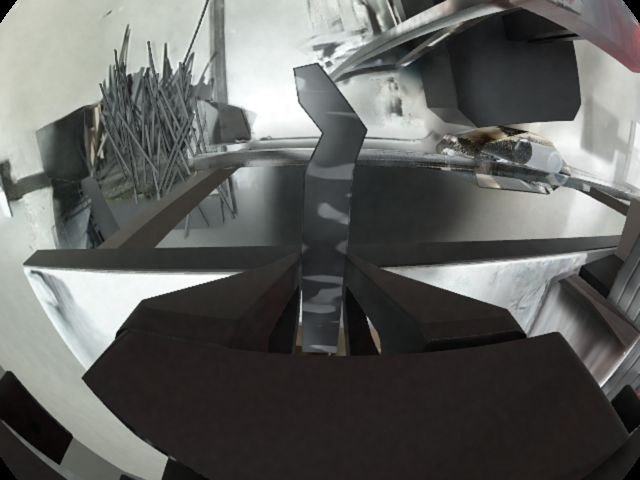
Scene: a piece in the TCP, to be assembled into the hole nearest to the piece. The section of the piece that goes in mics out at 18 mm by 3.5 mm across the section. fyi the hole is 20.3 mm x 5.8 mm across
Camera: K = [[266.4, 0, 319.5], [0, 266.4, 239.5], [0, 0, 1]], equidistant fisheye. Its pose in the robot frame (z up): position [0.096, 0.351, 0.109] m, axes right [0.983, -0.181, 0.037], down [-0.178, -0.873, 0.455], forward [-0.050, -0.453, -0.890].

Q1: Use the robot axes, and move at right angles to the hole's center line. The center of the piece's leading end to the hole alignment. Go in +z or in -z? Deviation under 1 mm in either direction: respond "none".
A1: none
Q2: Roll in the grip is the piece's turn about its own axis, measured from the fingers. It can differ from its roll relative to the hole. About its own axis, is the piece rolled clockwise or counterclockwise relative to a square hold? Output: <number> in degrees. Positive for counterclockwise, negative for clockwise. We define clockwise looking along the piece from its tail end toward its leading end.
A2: -1
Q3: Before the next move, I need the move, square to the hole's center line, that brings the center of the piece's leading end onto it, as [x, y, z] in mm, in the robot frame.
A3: [-4.0, 1.2, -0.4]
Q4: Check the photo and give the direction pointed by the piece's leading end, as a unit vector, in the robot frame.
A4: [-0.22, -0.98, 0.00]
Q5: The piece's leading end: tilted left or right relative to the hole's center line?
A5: Right
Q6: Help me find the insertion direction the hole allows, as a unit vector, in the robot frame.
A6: [-0.29, -0.96, 0.00]
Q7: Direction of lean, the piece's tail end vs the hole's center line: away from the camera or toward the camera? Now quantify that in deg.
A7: Toward, 1 degree
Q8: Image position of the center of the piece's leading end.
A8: x=319, y=350
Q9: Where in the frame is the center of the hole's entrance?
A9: x=311, y=350
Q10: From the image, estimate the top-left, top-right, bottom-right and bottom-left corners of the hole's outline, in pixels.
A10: x=291, y=345, x=330, y=347, x=330, y=355, x=291, y=353
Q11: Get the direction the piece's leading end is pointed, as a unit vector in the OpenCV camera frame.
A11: [-0.03, 0.89, 0.45]
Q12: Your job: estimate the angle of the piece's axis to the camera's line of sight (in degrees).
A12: 39 degrees
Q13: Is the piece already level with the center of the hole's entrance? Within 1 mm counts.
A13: Yes
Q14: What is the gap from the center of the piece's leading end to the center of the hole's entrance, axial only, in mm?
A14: 0.7 mm
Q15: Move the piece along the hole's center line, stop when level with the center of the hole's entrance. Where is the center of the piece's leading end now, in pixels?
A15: x=319, y=351
